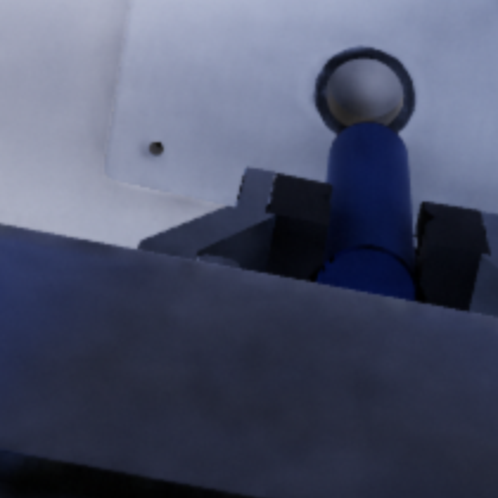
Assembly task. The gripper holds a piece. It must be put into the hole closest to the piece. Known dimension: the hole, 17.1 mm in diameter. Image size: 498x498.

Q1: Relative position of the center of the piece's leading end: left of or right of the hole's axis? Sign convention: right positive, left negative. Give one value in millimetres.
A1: 3
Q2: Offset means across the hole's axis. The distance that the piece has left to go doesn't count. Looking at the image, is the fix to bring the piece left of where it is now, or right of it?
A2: The fix is to bring it left.
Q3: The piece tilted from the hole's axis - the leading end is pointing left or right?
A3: Left
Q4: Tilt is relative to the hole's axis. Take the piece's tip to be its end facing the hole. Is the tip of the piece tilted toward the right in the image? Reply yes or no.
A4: no
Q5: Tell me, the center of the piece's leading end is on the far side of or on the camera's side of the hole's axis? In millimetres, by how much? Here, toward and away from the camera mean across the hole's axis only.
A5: Far side, 1 mm
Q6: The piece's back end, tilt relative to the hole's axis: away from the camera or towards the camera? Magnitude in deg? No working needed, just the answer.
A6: Towards, 2°
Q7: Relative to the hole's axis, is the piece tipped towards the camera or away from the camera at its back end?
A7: Towards
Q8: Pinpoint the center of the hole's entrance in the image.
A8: [364, 95]
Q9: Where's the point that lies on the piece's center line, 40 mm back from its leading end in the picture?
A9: [366, 263]
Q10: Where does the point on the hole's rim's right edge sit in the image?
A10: [403, 103]
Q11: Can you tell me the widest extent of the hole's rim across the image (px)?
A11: 78 px
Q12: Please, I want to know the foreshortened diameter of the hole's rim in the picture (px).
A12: 73 px
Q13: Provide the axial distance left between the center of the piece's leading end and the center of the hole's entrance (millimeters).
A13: 27 mm
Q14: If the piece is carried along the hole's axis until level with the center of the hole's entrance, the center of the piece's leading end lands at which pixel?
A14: [377, 104]
